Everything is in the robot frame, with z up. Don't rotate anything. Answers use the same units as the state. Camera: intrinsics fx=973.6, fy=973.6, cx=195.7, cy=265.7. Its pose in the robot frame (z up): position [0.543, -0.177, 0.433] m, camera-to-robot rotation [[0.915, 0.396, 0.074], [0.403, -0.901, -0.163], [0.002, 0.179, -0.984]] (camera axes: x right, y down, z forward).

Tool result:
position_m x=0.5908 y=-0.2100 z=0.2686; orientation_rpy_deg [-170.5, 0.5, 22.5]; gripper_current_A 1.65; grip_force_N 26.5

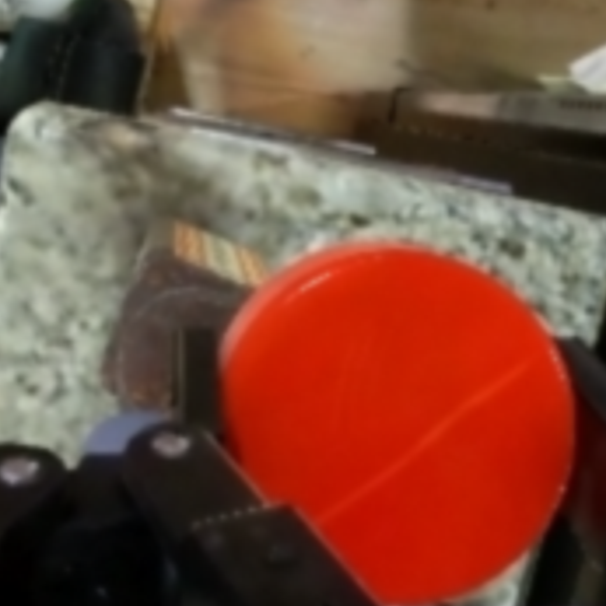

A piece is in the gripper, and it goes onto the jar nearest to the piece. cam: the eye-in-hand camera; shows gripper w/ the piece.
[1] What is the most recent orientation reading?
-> [-170.5, 0.5, 22.5]
